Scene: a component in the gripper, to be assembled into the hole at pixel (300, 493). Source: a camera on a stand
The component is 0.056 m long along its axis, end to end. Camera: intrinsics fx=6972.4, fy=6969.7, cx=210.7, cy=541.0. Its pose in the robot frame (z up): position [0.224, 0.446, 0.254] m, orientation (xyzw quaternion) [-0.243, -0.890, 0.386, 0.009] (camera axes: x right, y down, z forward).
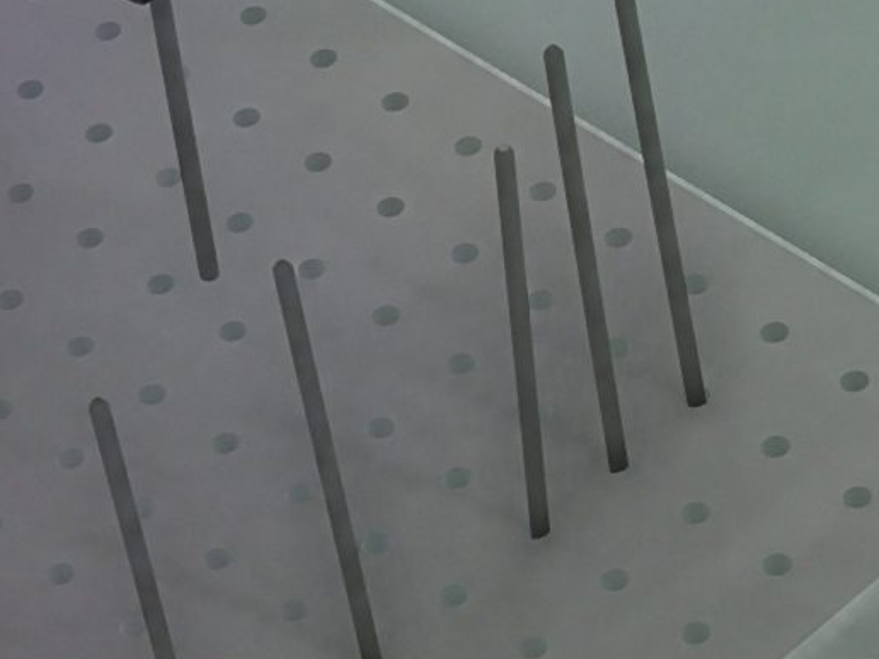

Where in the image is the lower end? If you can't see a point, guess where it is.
[210, 277]
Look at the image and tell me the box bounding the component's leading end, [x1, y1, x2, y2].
[199, 268, 220, 285]
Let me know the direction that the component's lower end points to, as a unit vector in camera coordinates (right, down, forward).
[0.10, 0.51, 0.86]
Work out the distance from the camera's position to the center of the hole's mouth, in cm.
60.3 cm
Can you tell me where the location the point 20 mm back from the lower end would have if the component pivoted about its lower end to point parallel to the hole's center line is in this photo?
[167, 98]
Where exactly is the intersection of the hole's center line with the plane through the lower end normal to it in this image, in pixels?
[236, 220]
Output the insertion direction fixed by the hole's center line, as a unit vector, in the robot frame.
[0.00, 0.00, -1.00]
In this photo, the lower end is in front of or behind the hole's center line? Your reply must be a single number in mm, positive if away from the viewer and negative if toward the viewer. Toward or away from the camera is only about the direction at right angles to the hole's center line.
-6.1
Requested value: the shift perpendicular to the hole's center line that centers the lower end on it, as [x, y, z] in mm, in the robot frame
[-4.9, -4.8, 0.0]
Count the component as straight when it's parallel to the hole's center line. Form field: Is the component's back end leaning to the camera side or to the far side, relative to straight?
The back end leans 14° to the camera side.
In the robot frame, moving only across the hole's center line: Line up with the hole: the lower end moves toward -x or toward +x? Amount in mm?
-x, 4.9 mm
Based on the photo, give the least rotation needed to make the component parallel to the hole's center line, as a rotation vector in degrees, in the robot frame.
[14, -3, 0]
